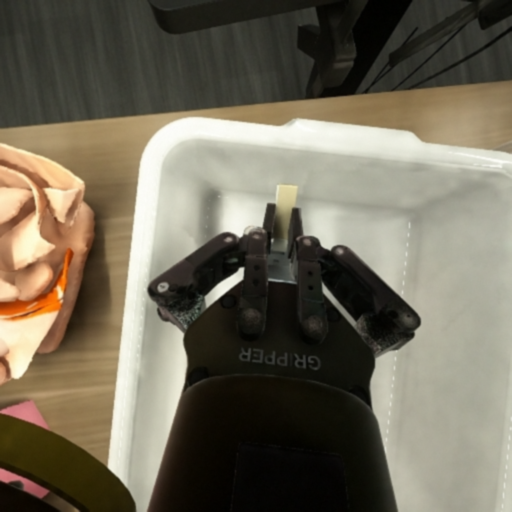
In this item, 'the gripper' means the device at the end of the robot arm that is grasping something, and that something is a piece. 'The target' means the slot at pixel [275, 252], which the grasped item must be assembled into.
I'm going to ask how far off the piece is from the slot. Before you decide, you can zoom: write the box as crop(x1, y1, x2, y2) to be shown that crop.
crop(230, 180, 330, 280)
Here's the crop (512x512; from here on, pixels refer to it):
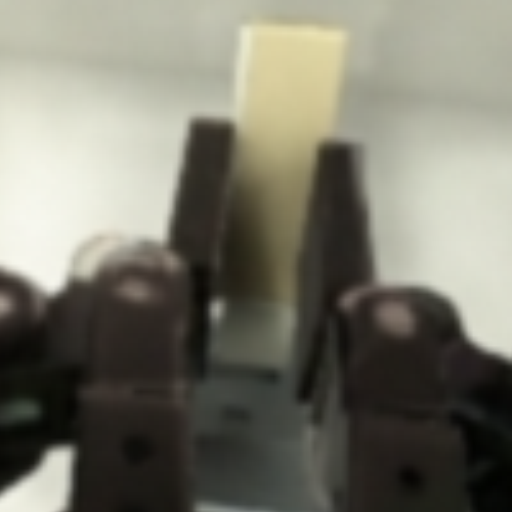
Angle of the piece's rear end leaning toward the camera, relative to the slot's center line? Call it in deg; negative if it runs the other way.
1.3
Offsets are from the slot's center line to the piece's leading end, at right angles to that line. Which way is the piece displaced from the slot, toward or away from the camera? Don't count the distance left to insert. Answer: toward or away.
toward
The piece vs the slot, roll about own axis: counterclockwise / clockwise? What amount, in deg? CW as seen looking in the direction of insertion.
clockwise, 4.3 degrees
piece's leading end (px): (252, 362)
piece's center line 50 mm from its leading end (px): (288, 63)
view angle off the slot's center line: 61.9 degrees
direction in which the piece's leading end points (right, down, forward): [-0.05, 0.86, 0.51]
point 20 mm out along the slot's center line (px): (246, 265)
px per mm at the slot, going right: 5.8
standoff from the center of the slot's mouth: 4 mm
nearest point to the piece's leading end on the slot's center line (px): (234, 348)
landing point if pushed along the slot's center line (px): (248, 385)
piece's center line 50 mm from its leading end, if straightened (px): (300, 62)
